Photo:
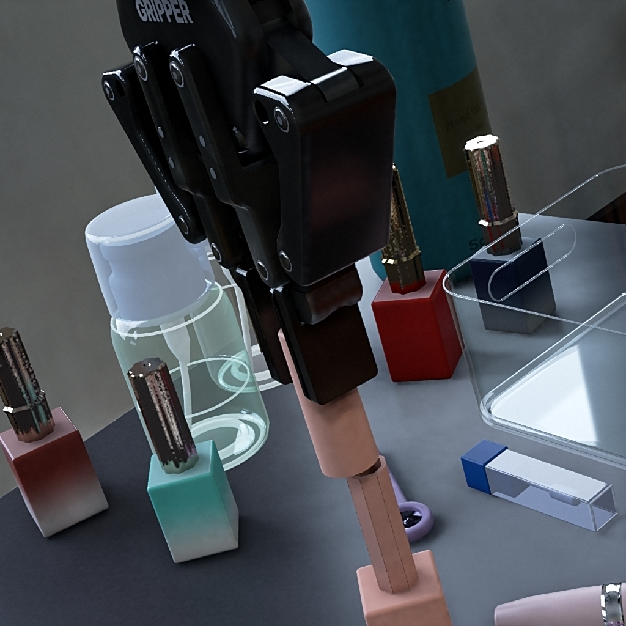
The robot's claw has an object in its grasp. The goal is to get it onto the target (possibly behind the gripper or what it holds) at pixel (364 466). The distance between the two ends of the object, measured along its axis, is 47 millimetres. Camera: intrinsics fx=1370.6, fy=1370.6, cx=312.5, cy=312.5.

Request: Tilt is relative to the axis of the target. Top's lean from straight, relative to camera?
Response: 3° away from the camera.

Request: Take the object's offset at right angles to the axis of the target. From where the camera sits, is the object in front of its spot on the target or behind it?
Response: in front

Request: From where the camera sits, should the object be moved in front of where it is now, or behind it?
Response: behind

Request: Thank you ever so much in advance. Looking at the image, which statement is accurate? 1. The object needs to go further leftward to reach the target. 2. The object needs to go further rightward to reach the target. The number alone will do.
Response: 2
